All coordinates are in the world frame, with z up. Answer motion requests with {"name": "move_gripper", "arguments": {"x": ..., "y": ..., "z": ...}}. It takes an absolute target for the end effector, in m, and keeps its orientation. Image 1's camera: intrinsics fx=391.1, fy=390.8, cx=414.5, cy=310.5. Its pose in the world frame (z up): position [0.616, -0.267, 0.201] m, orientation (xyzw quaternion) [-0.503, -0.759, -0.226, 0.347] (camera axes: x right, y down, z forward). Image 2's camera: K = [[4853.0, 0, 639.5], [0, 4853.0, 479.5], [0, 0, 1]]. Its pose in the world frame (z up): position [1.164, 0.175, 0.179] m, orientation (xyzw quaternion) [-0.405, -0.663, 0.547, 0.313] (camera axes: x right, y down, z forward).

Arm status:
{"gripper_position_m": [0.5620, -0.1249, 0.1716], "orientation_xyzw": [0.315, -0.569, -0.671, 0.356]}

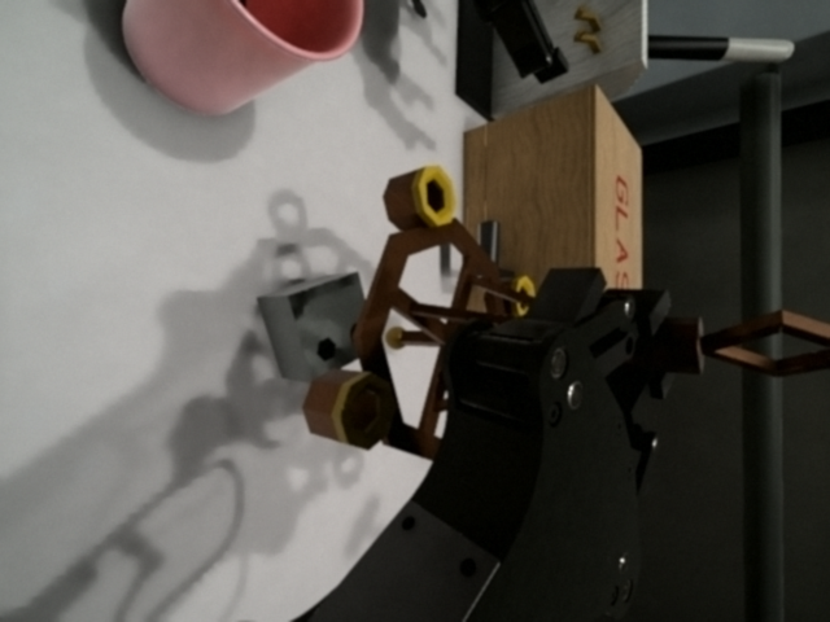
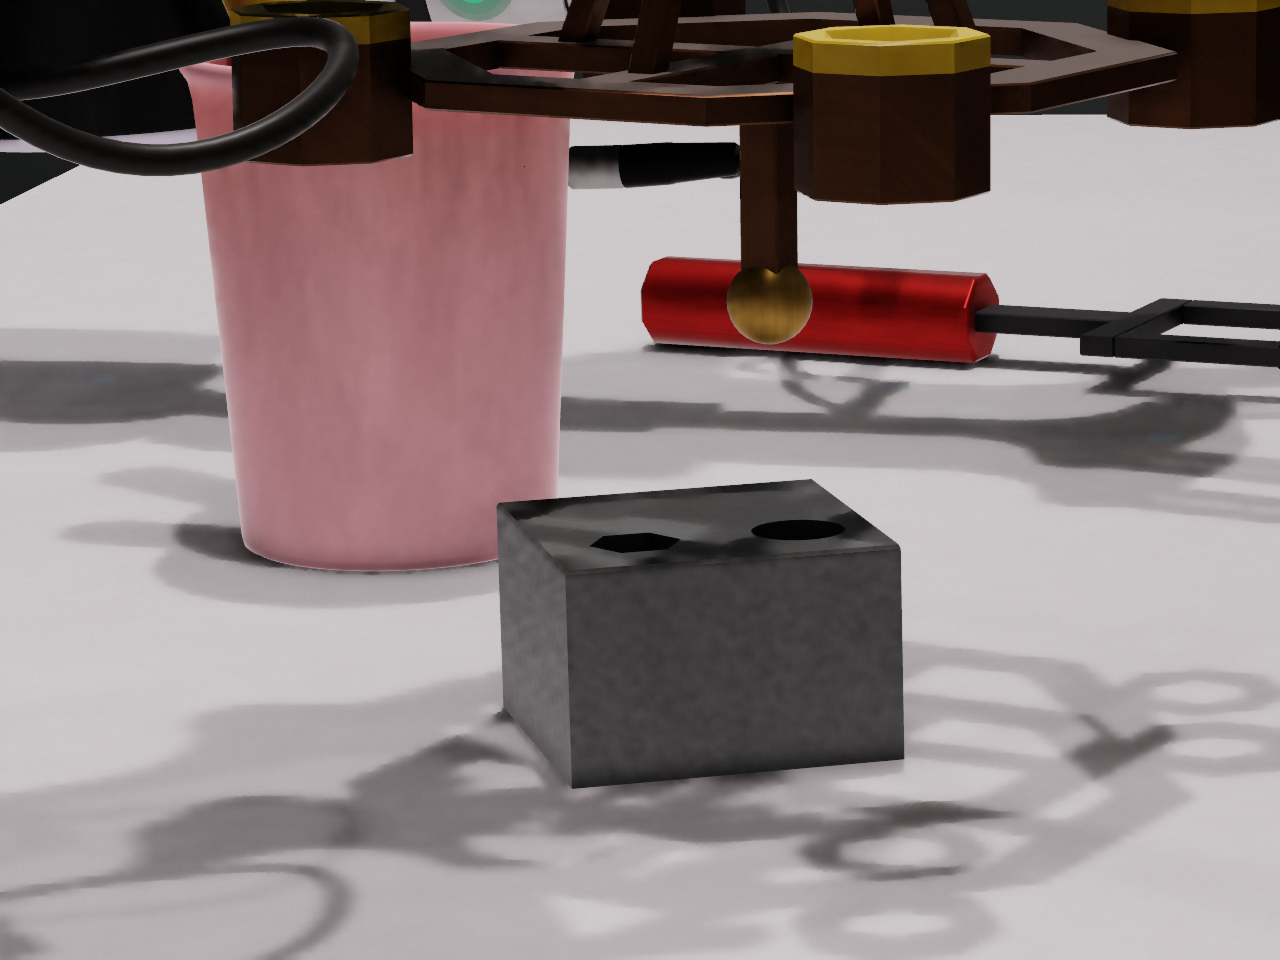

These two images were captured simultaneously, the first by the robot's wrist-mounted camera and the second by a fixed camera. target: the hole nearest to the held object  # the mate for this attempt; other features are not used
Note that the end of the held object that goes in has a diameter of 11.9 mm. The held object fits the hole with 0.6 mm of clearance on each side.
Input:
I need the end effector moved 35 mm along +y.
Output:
{"name": "move_gripper", "arguments": {"x": 0.5620, "y": -0.0899, "z": 0.1716}}
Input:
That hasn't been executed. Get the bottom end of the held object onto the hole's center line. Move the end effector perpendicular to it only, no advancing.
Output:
{"name": "move_gripper", "arguments": {"x": 0.5595, "y": -0.1224, "z": 0.1716}}
